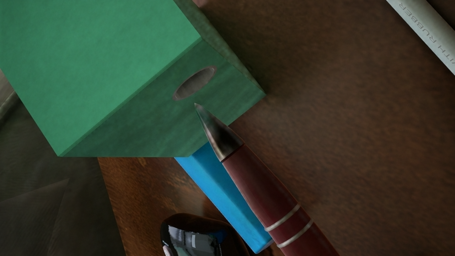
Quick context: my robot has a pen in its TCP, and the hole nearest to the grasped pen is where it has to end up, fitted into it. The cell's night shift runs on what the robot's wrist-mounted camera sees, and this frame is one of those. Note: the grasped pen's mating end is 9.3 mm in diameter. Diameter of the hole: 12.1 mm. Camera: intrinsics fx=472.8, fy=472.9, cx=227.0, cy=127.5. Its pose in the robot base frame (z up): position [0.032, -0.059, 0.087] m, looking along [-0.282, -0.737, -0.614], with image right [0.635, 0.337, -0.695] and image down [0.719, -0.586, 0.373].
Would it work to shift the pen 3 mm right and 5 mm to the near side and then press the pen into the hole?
No. Swing the pen's rear end 7° to the near side, pivoting on its leading end. Then make that move, and push it straight in.
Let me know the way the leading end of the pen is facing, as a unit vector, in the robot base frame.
[-0.98, 0.20, 0.09]
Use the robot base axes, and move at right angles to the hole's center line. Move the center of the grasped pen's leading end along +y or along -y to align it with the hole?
+y
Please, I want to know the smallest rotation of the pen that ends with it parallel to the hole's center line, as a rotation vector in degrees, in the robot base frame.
[-1, -5, 5]
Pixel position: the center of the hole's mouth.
(194,83)
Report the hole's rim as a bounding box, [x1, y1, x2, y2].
[175, 67, 214, 98]
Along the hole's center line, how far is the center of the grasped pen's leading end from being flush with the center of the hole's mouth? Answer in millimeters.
3 mm
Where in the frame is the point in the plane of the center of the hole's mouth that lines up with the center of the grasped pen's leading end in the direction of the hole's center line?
(188,94)
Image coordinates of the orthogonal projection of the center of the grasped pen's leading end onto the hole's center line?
(201,91)
